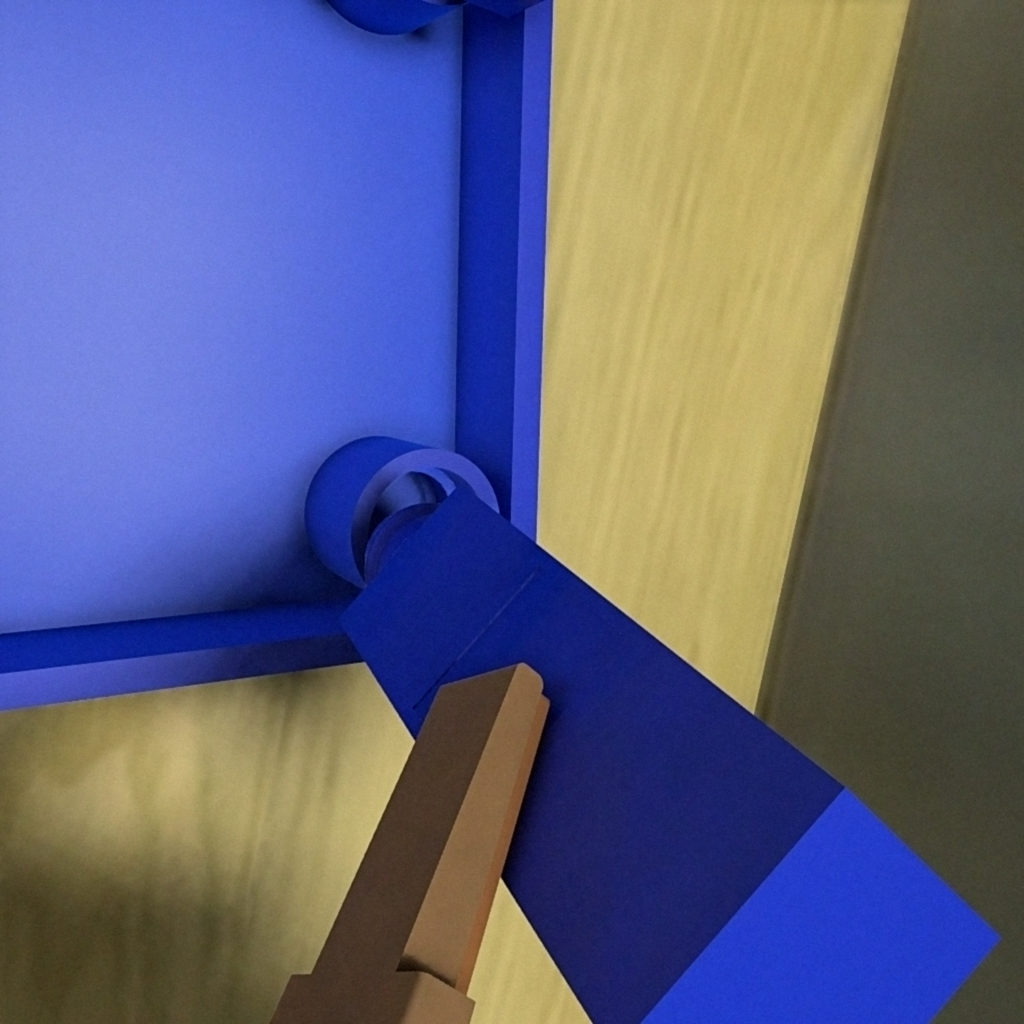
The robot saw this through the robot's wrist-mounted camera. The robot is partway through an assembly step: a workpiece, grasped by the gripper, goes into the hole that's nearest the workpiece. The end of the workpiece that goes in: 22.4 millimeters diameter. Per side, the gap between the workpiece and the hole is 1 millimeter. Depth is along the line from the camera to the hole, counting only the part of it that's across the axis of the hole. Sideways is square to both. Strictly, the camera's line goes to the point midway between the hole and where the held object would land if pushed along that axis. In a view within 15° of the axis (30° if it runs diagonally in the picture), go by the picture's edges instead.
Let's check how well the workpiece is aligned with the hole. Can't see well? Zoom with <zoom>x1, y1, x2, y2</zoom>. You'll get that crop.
<zoom>210, 350, 710, 850</zoom>
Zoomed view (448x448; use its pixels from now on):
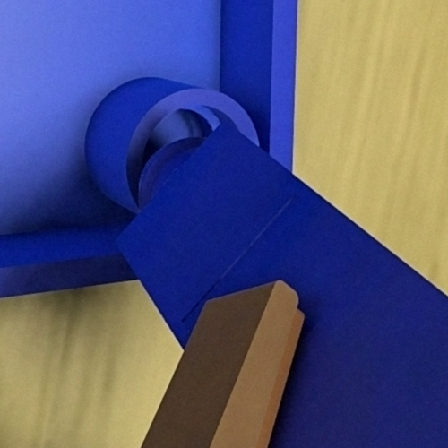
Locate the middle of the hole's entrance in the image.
(195, 161)
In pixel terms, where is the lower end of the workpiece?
(185, 183)
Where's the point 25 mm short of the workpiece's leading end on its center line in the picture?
(224, 226)
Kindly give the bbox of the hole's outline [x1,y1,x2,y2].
[142, 104, 245, 218]
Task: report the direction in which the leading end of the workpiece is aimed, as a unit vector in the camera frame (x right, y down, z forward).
[-0.37, -0.28, 0.89]
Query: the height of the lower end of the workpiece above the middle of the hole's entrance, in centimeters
0.40
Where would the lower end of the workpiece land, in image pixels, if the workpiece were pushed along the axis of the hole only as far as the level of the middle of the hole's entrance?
(177, 180)
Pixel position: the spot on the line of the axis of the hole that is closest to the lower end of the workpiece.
(203, 165)
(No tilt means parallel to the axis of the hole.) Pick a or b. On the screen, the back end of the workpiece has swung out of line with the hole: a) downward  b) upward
a
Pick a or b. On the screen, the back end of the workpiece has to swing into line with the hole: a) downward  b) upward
b
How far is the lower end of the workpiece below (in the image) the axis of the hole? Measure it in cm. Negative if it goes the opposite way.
0.51
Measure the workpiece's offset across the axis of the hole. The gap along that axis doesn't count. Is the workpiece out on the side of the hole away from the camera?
No
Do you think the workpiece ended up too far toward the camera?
Yes
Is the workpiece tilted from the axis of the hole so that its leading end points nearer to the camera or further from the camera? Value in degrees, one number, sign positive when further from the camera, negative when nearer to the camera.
4
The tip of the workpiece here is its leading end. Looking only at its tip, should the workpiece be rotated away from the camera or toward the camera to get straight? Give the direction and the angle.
Toward the camera, 4°
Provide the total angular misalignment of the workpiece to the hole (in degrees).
11
